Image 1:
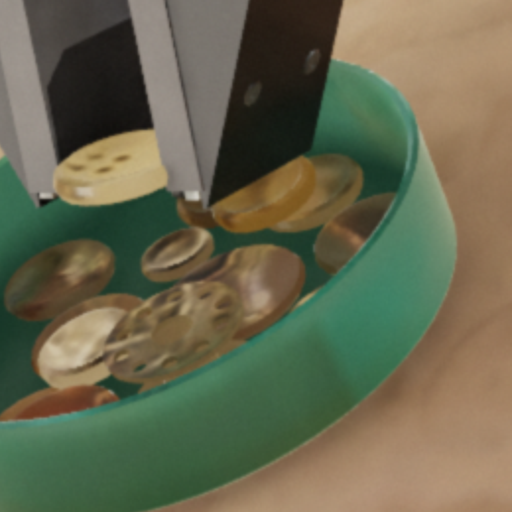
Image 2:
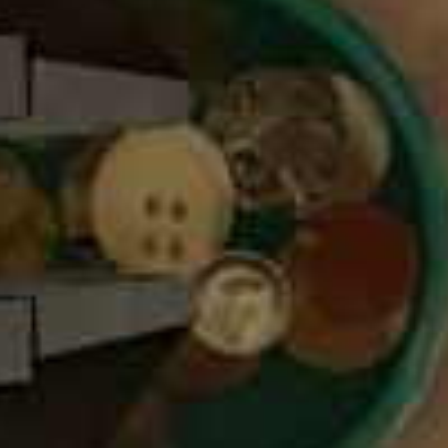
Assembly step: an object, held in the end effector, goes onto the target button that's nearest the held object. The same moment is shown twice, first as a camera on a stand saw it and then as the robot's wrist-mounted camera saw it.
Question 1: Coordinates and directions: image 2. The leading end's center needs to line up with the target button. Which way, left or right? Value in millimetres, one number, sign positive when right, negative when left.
-9
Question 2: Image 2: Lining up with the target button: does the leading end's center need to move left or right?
Left
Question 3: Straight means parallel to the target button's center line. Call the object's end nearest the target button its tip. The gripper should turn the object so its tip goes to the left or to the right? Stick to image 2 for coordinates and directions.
So the tip goes to the left.
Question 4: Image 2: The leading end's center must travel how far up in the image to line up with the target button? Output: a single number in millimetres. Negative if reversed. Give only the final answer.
0
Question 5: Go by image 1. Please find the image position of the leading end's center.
(126, 181)
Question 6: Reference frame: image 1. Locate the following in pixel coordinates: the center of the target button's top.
(228, 290)
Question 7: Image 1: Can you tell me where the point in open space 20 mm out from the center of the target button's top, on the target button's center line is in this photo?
(174, 180)
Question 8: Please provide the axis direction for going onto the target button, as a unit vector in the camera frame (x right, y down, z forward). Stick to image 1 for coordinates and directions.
[0.35, 0.79, 0.50]
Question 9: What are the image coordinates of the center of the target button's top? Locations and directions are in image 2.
(133, 203)
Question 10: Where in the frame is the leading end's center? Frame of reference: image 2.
(167, 203)
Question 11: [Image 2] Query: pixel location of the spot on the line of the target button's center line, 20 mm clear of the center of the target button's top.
(108, 206)
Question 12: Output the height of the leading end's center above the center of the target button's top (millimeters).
27 mm
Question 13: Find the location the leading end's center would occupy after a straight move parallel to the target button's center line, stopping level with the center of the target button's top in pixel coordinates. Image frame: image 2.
(192, 199)
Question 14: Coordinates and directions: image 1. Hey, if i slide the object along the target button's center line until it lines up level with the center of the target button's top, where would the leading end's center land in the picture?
(200, 331)
